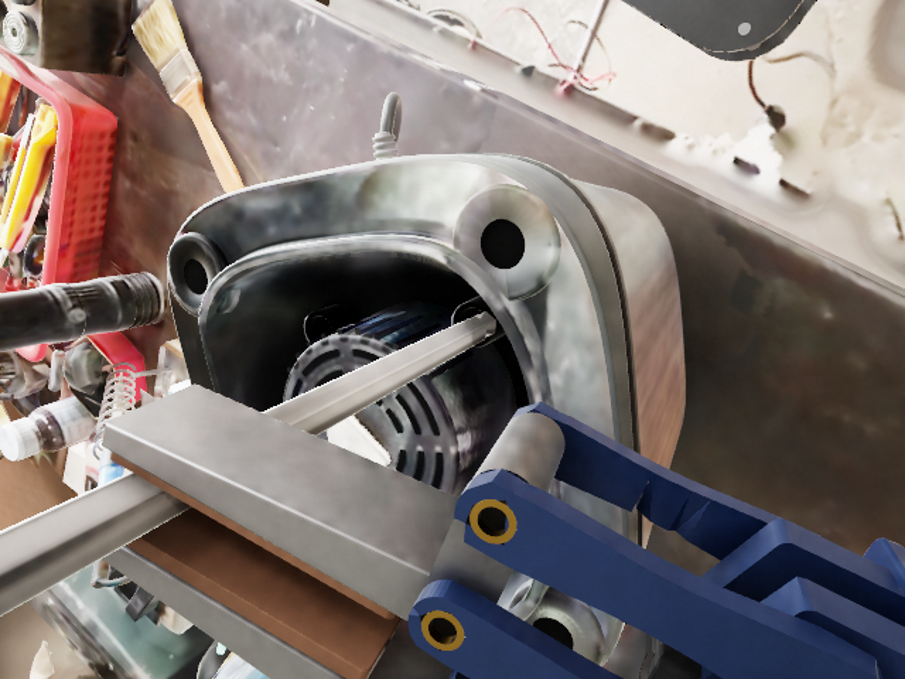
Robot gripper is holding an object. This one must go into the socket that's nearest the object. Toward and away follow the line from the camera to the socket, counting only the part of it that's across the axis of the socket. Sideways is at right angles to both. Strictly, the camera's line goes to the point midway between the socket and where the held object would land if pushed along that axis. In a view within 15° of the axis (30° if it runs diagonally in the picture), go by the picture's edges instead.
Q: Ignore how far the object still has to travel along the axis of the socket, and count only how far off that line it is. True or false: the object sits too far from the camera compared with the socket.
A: False

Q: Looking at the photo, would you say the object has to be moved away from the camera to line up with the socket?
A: Yes

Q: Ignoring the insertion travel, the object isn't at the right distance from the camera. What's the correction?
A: Move it farther from the camera.

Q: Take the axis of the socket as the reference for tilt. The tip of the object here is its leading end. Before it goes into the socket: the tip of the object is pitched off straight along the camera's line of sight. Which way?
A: Away from the lens
